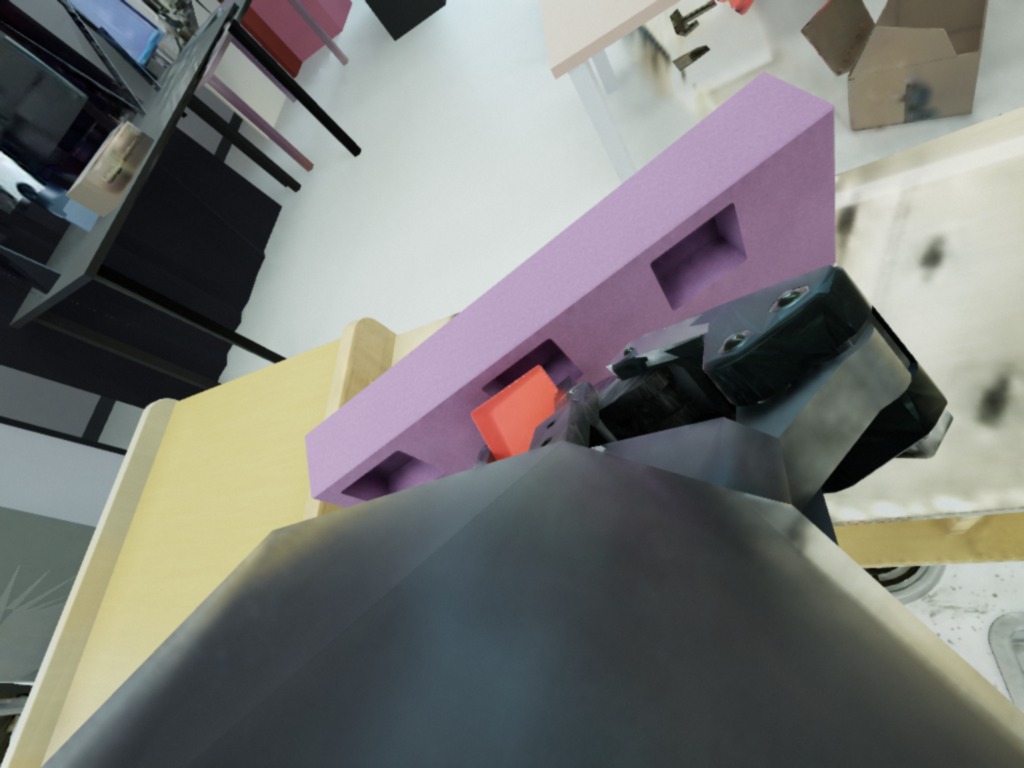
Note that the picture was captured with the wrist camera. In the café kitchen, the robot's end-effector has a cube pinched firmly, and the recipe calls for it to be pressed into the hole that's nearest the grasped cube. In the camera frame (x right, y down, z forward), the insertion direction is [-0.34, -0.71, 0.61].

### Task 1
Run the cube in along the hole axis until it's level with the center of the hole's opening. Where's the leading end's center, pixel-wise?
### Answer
(509, 386)
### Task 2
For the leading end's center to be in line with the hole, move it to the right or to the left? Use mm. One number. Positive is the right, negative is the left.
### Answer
9.4
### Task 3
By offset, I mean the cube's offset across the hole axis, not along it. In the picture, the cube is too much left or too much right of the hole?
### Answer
Too much left
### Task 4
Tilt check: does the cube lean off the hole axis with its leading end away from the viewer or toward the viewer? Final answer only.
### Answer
toward
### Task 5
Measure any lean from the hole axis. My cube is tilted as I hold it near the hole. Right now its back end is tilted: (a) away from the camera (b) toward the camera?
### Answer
a
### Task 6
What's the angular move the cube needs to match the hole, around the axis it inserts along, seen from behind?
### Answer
7.9 degrees counterclockwise
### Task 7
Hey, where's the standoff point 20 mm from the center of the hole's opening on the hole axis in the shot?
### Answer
(555, 420)
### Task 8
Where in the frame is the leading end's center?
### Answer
(518, 403)
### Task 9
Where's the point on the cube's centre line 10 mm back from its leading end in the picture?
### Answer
(531, 424)
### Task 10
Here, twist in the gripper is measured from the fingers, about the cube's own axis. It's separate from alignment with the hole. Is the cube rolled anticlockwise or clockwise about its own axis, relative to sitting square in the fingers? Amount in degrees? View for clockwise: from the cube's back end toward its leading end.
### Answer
7.9° clockwise
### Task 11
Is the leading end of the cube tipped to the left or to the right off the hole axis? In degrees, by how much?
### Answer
5.9° left
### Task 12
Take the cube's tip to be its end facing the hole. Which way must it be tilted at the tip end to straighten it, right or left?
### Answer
right
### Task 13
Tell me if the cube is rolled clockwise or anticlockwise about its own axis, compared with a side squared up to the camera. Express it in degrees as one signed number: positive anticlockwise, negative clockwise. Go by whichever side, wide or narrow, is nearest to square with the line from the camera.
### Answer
5.0
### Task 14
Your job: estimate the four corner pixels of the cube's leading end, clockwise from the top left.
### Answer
(468, 412), (538, 362), (562, 396), (500, 439)
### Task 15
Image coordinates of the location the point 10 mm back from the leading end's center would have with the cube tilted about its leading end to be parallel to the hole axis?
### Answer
(528, 424)
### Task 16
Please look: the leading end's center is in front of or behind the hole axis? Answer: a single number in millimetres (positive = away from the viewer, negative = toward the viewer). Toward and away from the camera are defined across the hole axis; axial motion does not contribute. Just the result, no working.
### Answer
-4.1
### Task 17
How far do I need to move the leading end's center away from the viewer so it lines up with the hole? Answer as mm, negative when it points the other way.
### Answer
4.1
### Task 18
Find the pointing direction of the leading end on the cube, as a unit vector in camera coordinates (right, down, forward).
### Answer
[-0.45, -0.70, 0.55]
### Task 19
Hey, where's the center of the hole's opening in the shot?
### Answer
(534, 381)
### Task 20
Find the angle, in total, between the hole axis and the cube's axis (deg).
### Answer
7.2
